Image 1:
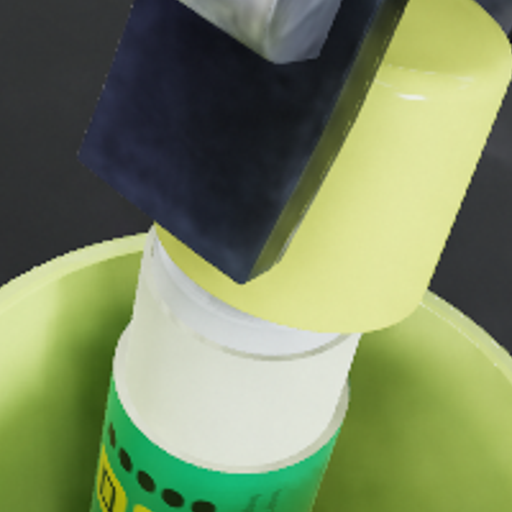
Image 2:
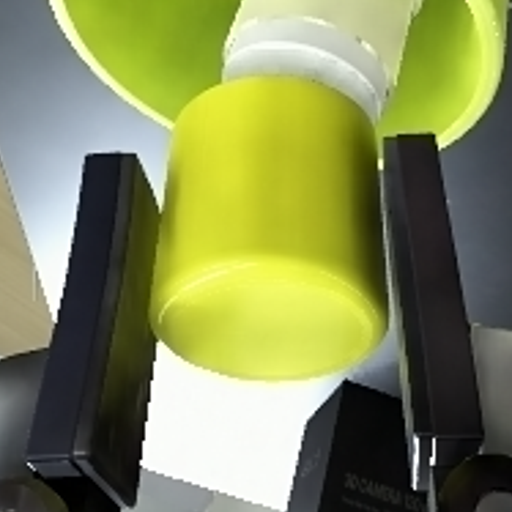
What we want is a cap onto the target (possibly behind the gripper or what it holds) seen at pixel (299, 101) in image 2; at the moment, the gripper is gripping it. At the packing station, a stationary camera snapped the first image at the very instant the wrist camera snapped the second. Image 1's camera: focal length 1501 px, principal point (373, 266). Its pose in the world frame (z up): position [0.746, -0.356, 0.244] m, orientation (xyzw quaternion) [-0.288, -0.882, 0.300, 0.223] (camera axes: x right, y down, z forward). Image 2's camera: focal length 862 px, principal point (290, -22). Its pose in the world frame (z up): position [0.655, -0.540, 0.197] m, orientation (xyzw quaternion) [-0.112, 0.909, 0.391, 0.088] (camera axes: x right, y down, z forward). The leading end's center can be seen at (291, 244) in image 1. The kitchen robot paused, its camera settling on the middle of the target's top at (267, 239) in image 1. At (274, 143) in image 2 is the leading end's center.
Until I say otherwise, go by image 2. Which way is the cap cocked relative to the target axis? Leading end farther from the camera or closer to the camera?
farther
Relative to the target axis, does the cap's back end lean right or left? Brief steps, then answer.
Leading end at (274, 143)
20 mm back along its center line: (270, 264)
If it were straight, that would be at (235, 266)
The difference has a component of 33.2 px right
At about 7.5 px/mm, that's 33.2 / 7.5 = 4.4 mm
Its back end leans asin(4.4 / 20) = 13° that way, so its leading end points left
=> right
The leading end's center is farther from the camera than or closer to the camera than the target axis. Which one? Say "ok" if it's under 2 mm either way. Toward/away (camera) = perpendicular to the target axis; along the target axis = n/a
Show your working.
Image 2: leading end at (274, 143), target at (299, 101)
Image 1: leading end at (291, 244), target at (267, 239)
Let g be the gap along the axis, d the offset away from image 2's camera, and s the offset to the right in image 2
s ≈ -1.7 mm
In image 2 it looks 7.2 mm out along the axis: 0.82 g + 0.58 d = 7.2
In image 1 it looks 0.0 mm out along the axis: 0.69 g - 0.5 d + 0.53 s = 0.0
Solving: g = 5.1 mm, d = 5.2 mm
=> farther
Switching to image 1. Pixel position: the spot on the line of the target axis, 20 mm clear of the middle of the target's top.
(300, 109)
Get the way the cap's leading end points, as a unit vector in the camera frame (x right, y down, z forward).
[-0.31, 0.79, 0.52]
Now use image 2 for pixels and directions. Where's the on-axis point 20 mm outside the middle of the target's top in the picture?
(263, 218)
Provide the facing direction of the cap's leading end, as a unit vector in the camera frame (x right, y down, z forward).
[0.01, -0.65, 0.76]
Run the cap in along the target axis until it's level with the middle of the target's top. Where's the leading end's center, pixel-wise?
(282, 116)
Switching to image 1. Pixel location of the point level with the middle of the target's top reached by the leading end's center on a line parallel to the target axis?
(283, 275)
